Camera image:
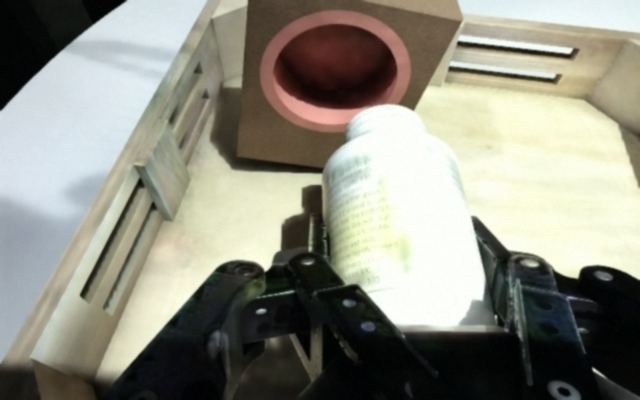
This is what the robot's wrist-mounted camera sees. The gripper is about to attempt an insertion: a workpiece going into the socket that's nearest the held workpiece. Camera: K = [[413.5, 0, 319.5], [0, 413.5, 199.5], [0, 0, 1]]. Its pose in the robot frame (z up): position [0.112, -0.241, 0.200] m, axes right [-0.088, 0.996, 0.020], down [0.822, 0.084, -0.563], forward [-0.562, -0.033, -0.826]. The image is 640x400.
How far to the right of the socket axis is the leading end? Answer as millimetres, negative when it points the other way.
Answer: 20.2
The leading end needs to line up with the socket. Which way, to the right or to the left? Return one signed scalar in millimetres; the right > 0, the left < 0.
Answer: -20.2
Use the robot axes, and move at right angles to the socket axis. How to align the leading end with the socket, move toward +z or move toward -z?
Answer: +z
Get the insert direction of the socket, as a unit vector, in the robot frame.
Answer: [-1.00, -0.09, 0.00]
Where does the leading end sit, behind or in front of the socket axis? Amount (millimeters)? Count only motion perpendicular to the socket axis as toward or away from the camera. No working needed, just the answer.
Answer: Behind, 13.8 mm
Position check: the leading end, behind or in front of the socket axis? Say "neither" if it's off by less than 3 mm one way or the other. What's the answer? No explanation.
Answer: Behind
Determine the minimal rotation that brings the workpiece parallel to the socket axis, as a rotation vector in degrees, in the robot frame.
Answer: [0, 0, 0]
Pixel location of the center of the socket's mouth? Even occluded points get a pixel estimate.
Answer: (334, 80)
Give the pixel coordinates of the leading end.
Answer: (383, 132)
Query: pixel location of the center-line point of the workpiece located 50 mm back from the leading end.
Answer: (395, 229)
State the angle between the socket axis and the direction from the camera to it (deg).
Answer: 40°
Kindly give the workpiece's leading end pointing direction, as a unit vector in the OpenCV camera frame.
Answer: [0.00, -0.83, 0.56]
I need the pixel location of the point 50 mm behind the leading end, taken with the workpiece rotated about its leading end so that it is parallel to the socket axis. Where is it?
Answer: (395, 228)
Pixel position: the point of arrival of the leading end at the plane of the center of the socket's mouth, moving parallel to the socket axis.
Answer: (379, 98)
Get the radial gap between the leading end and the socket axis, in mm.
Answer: 24.5 mm
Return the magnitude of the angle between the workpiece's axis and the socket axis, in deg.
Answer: 0°
